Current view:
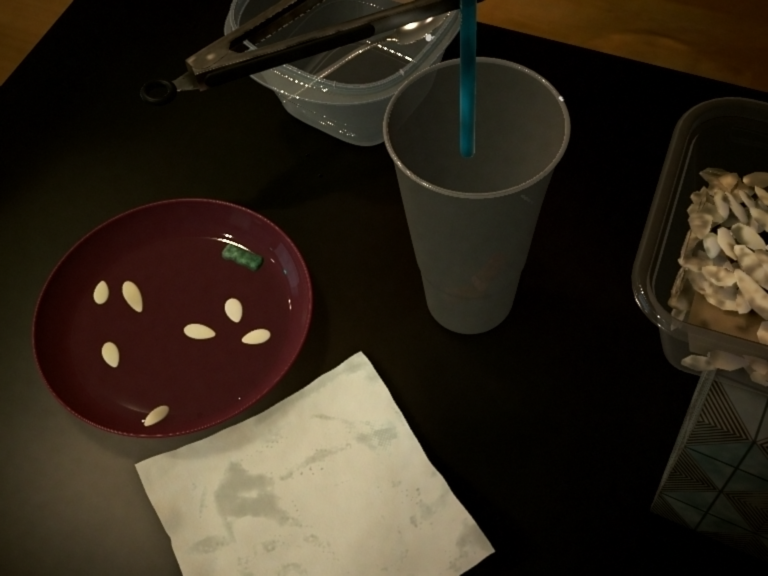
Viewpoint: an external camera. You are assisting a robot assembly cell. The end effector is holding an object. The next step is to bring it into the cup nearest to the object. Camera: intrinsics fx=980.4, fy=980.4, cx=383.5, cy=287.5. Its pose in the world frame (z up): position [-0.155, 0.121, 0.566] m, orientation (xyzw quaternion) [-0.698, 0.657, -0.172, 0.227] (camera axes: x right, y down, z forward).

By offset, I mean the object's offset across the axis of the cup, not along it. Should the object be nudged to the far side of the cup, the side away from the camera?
Yes

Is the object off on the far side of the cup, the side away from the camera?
No

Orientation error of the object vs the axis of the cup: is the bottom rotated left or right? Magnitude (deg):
Right, 1°

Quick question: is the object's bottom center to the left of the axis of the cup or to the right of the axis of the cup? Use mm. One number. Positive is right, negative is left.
-4

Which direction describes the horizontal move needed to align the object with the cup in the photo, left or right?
Right

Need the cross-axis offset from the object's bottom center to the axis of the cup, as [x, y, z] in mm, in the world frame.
[21.5, -3.9, 0.0]

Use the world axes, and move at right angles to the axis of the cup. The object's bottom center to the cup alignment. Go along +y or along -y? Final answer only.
-y

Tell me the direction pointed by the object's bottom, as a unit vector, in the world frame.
[-0.01, -0.01, -1.00]

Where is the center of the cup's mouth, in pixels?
(476, 123)

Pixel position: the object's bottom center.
(467, 153)

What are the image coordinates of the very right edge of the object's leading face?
(474, 153)

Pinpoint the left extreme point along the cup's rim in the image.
(387, 121)

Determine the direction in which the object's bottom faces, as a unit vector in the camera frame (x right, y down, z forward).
[0.07, 0.55, 0.83]

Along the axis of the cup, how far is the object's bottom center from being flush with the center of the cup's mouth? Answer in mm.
0 mm

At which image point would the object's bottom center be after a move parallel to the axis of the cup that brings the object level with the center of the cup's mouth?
(467, 153)

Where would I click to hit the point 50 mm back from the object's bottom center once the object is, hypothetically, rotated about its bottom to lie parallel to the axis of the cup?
(469, 84)

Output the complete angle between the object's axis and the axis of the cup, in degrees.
1°
